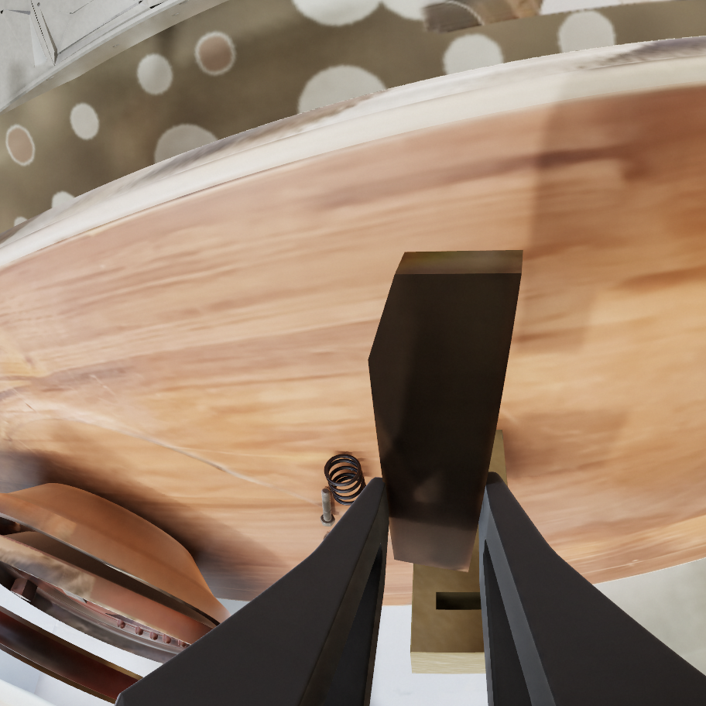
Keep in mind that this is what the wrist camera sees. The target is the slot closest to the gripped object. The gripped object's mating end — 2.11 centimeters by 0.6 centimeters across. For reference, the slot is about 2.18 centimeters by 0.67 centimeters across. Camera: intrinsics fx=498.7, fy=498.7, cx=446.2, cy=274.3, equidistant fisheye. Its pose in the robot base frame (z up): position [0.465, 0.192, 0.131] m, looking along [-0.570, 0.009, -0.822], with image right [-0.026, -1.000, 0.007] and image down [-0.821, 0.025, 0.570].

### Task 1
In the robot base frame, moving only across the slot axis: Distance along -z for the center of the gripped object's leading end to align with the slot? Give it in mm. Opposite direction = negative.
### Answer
-2.2

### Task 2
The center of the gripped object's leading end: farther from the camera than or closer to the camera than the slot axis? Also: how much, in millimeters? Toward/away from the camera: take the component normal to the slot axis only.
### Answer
Farther, 0.2 mm

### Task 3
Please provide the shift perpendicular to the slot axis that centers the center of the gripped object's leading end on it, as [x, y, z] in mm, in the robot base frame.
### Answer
[-0.9, -12.7, 2.2]

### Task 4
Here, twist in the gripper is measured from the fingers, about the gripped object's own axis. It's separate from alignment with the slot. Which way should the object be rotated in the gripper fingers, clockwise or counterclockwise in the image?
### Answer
Counterclockwise

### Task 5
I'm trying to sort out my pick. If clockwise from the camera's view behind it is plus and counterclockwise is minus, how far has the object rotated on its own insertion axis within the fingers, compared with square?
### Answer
8°

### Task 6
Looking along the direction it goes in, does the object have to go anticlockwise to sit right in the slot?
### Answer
Yes

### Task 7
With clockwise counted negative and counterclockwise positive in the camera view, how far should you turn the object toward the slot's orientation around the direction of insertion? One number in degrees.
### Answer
+9°

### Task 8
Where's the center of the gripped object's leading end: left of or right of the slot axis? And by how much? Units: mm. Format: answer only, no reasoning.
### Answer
Left, 12.9 mm

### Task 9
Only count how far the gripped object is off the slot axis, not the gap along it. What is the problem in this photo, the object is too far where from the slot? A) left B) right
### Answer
A

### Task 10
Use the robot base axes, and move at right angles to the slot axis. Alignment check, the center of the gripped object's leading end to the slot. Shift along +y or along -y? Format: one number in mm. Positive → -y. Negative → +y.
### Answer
12.7

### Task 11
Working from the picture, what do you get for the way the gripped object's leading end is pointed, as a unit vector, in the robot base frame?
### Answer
[-1.00, 0.06, 0.01]

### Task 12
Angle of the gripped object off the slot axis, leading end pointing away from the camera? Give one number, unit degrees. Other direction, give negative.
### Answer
-1

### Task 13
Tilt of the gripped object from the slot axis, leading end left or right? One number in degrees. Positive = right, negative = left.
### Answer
1
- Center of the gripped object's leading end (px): [432, 557]
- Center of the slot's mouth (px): [468, 600]
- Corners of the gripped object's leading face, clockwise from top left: [398, 542], [471, 553], [468, 572], [394, 560]
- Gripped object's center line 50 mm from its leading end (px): [436, 460]
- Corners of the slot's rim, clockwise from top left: [436, 591], [500, 591], [501, 609], [435, 609]
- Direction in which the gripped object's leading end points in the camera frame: [-0.04, 0.83, 0.56]
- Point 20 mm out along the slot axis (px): [473, 581]
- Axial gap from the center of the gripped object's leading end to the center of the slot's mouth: 34.4 mm
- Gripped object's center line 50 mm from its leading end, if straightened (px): [438, 462]
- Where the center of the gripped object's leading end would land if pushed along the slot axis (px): [430, 594]
